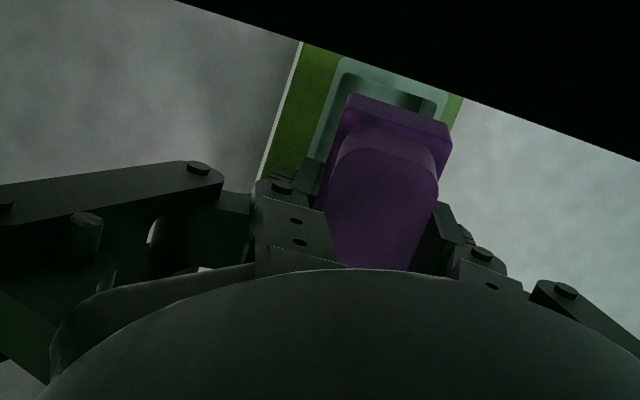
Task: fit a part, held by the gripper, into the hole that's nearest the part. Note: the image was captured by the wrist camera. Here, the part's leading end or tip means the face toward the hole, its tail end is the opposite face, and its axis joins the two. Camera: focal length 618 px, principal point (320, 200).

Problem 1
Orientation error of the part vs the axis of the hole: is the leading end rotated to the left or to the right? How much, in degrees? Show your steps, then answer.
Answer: Leading end at (365, 199)
30 mm back along its center line: (359, 243)
If it were straight, that would be at (377, 235)
The difference has a component of 19.2 px to the left
At about 3.74 px/mm, that's 19.2 / 3.74 = 5.1 mm
Its tail end leans asin(5.1 / 30) = 10° that way, so its leading end points to the right
Answer: 10 degrees right
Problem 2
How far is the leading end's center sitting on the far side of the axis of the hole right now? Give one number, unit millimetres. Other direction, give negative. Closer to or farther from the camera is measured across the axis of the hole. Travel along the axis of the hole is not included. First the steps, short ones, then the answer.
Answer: Leading end at (365, 199), hole at (358, 176)
Gap along the axis ≈ 26.9 mm
Pushed straight in, it lands at (356, 175)
Its miss has a component of 1.5 px nearer to the camera
Scale that way ≈ 2.69 px/mm
Offset = 1.5 / 2.69 = 0.6 mm
Answer: -0.6
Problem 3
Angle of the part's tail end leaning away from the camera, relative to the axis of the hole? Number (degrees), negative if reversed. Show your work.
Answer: Leading end at (365, 199)
30 mm back along its center line: (359, 243)
If it were straight, that would be at (377, 235)
The difference has a component of 2.4 px further from the camera
At about 3.44 px/mm, that's 2.4 / 3.44 = 0.7 mm
Its tail end leans asin(0.7 / 30) = 1° that way, so its leading end points nearer to the camera
Answer: 1
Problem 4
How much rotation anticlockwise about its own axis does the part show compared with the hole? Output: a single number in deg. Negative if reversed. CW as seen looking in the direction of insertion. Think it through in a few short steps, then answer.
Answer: Across its leading end, its midline runs from (318, 184) to (411, 215)
Matched to the hole, that would run from (318, 183) to (411, 216)
So it's rolled about 1° anticlockwise
Answer: 1
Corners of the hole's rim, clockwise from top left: (343, 70), (438, 103), (371, 271), (283, 245)
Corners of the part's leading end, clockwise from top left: (350, 90), (450, 124), (378, 295), (290, 266)
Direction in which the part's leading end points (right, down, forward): [0.11, -0.39, 0.91]
